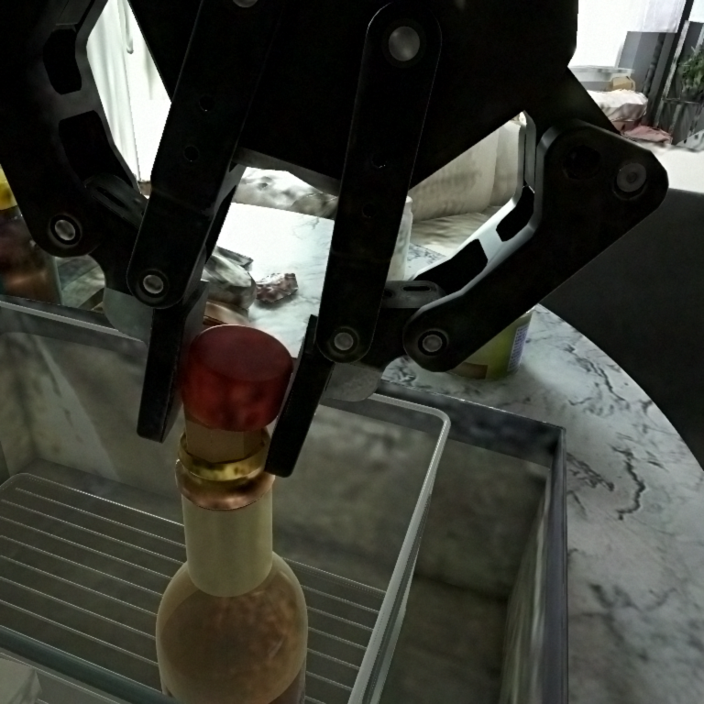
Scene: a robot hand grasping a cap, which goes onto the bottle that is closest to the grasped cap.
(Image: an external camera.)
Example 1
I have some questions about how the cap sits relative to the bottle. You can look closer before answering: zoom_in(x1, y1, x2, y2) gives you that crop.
zoom_in(170, 290, 330, 450)
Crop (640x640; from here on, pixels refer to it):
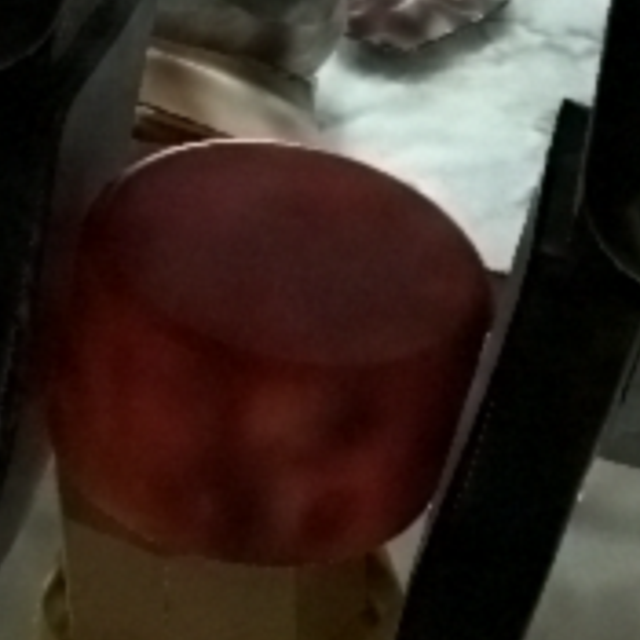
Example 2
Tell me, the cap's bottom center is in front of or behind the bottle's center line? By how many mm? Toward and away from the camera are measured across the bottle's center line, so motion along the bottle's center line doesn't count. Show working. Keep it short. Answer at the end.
Bottom at x=248, y=430, bottle at x=210, y=462
Gap along the axis ≈ 3.8 mm
Pushed straight on, it lands at x=249, y=481
Its miss has a component of 20.9 px toward the viewer
Scale that way ≈ 9.3 px/mm
Offset = 20.9 / 9.3 = 2.2 mm
Answer: 2.2 mm in front
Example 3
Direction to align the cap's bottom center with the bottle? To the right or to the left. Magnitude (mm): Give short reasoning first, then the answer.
Bottom at x=248, y=430, bottle at x=210, y=462
Gap along the axis ≈ 3.8 mm
Pushed straight on, it lands at x=249, y=481
Its miss has a component of 38.3 px to the right
Scale that way ≈ 16.42 px/mm
Offset = 38.3 / 16.42 = 2.3 mm
Answer: 2.3 mm left
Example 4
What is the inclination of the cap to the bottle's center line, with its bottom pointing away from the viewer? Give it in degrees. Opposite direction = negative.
5
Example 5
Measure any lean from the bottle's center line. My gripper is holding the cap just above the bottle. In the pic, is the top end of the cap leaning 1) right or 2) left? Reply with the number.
1
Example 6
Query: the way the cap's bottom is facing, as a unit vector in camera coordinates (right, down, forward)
[-0.29, 0.81, 0.52]
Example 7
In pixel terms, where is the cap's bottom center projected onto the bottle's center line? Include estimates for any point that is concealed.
x=208, y=412
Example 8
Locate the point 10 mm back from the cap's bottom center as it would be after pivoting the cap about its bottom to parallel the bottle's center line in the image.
x=243, y=290
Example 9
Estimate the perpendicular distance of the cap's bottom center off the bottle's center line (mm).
3.2
